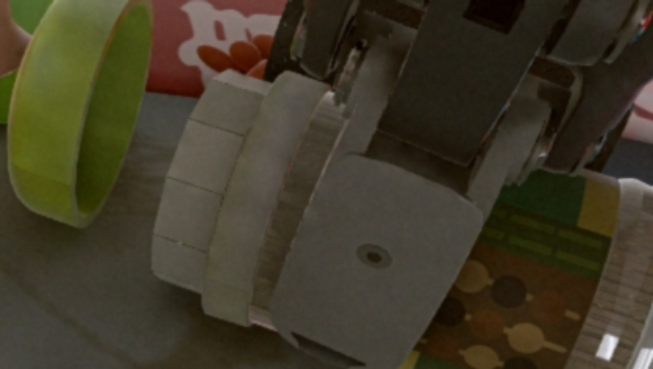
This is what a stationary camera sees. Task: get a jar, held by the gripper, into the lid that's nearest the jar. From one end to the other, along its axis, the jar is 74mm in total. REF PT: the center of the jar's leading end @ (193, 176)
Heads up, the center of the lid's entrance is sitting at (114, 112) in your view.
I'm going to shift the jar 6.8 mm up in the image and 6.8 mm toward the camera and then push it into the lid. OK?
No. That move goes the wrong way. Tilt the jar's tail end 5° away from the camera, pivoting on its leading end. Move the jar 6.8 mm up in the image and 6.8 mm away from the camera. Then guide it straight in.
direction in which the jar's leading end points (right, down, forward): [-0.92, -0.33, 0.20]
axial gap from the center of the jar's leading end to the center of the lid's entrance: 17.8 mm
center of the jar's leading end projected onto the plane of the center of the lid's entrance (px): (95, 147)
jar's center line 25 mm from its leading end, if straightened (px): (335, 218)
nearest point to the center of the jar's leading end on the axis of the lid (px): (209, 139)
